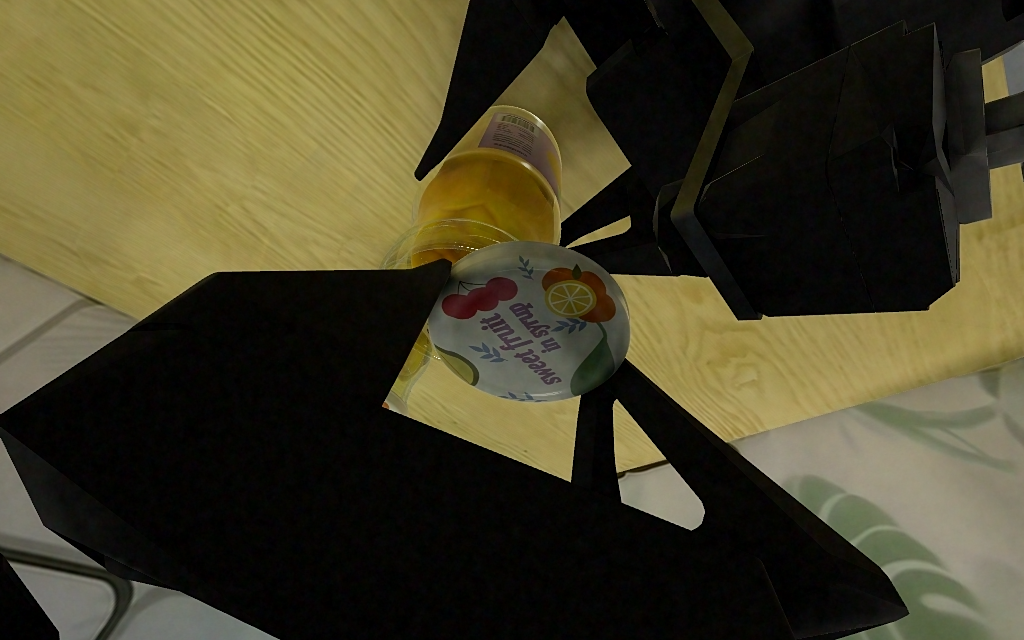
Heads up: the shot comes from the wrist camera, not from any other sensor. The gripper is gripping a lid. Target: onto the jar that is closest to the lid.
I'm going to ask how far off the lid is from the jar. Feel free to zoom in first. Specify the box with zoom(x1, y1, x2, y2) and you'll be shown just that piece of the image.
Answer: zoom(150, 40, 750, 640)
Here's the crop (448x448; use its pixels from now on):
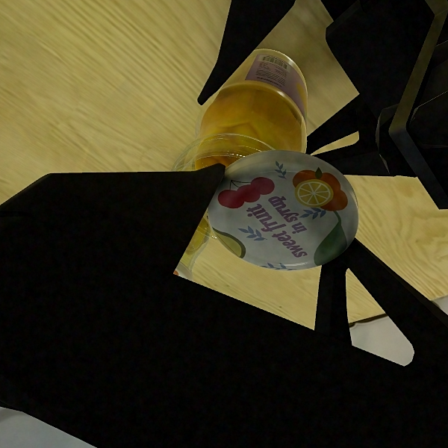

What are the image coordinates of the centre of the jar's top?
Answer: (231, 206)

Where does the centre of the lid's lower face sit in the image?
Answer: (282, 213)

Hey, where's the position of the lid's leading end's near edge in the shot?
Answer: (300, 151)

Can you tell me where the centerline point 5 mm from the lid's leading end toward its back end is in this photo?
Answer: (281, 221)

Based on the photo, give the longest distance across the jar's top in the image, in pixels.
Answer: 130

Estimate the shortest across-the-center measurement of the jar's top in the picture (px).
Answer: 92

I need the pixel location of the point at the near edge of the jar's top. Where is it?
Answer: (237, 151)

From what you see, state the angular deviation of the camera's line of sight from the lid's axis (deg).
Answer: 43

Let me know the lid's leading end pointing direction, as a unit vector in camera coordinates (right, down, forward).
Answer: [0.11, -0.67, 0.73]

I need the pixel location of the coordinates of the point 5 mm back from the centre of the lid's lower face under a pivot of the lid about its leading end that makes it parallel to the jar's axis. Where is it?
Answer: (281, 221)

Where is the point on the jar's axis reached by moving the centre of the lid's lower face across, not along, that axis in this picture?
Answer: (230, 208)

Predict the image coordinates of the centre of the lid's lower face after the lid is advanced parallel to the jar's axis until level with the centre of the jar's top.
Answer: (282, 210)

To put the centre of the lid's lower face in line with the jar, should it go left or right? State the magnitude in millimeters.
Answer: 21.4 mm left

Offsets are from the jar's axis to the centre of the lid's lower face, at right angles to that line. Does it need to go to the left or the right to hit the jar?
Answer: left

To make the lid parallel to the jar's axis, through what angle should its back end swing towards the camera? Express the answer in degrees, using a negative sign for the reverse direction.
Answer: -1

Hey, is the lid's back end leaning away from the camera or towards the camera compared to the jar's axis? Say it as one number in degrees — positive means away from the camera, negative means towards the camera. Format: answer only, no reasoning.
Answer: -1

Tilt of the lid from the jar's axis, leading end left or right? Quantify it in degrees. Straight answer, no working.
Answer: 1° right

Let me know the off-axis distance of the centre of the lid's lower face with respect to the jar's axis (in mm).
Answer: 21.7
